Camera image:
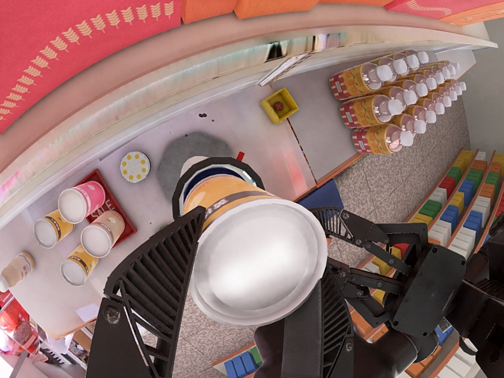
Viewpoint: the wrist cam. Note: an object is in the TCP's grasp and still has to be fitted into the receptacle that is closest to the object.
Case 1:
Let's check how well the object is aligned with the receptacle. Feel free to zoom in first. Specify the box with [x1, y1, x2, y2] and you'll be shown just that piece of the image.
[120, 150, 280, 310]
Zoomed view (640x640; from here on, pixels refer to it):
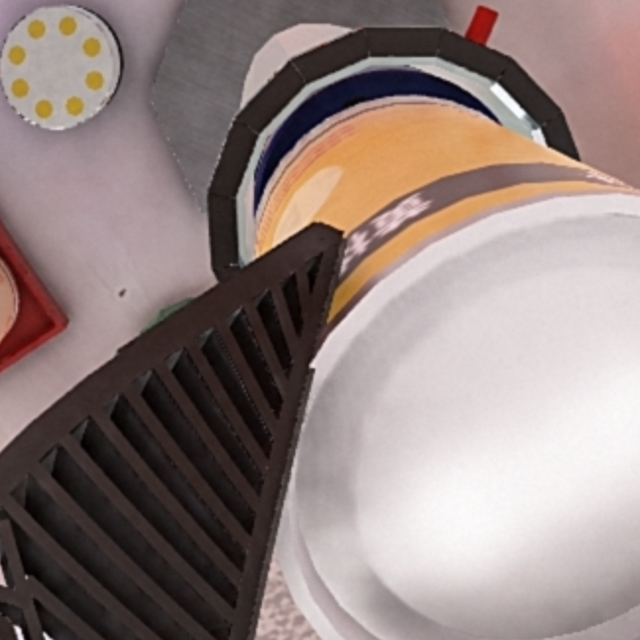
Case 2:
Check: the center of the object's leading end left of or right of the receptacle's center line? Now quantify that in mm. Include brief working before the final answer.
Leading end at (407, 251), receptacle at (405, 223)
Gap along the axis ≈ 3.5 mm
Pushed straight in, it lands at (404, 246)
Its miss has a component of 1.1 px left
Scale that way ≈ 4.95 px/mm
Offset = 1.1 / 4.95 = 0.2 mm
Answer: Left, 0.2 mm
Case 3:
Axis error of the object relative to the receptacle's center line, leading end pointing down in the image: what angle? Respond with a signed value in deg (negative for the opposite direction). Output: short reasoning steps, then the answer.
Leading end at (407, 251)
50 mm back along its center line: (471, 342)
If it were straight, that would be at (467, 342)
The difference has a component of 0.9 px down in the image
At about 6.43 px/mm, that's 0.9 / 6.43 = 0.1 mm
Its back end leans asin(0.1 / 50) = 0° that way
Answer: 0
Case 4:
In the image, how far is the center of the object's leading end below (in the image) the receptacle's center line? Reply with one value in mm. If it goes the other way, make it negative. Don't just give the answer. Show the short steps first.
Leading end at (407, 251), receptacle at (405, 223)
Gap along the axis ≈ 3.5 mm
Pushed straight in, it lands at (404, 246)
Its miss has a component of 23.0 px down in the image
Scale that way ≈ 4.86 px/mm
Offset = 23.0 / 4.86 = 4.7 mm
Answer: 4.7
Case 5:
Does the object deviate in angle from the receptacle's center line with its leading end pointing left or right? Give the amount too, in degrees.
Left, 1 deg
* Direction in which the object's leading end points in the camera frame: [-0.31, -0.16, 0.94]
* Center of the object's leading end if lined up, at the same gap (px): (408, 227)
